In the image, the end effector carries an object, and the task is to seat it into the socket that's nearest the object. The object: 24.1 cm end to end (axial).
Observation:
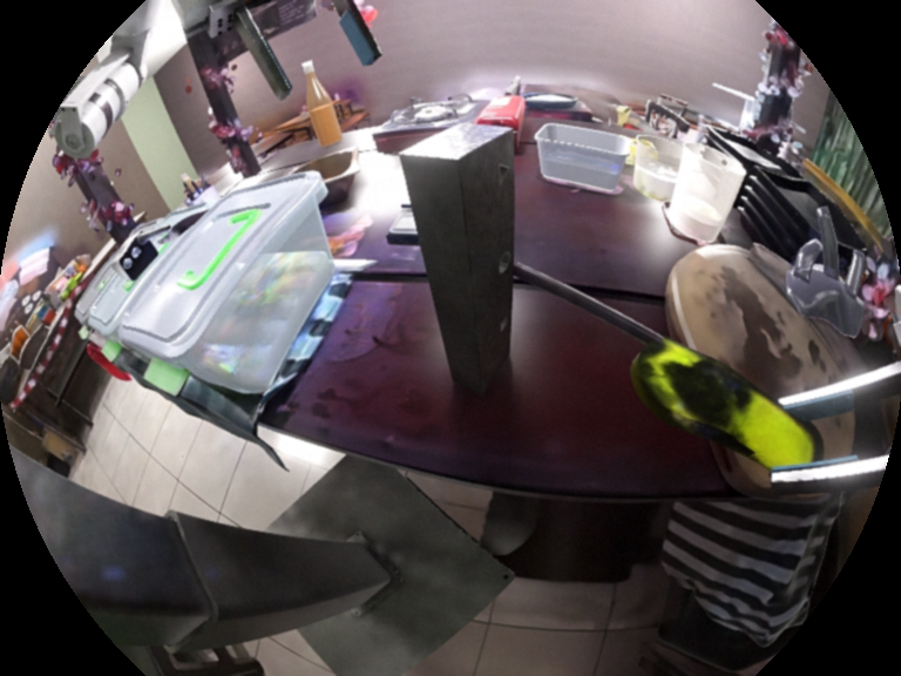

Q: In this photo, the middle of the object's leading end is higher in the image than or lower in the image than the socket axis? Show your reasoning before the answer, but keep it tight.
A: Leading end at x=514, y=268, socket at x=504, y=262
Gap along the axis ≈ 6.7 mm
Pushed straight in, it lands at x=504, y=265
Its miss has a component of 2.4 px toward the bottom of the picture
Scale that way ≈ 1.69 px/mm
Offset = 2.4 / 1.69 = 1.4 mm
Answer: lower

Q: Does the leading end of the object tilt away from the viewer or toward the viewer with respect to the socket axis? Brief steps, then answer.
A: If it were straight, the object would be seen about 71° from end-on
It's seen about 73° from end-on
Its back end leans 73 - 71 = 2° away from the viewer, so its leading end points toward the viewer
Answer: toward
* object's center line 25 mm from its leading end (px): x=553, y=286
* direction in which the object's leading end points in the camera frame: [-0.81, -0.45, 0.37]
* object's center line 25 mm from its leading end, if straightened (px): x=554, y=283
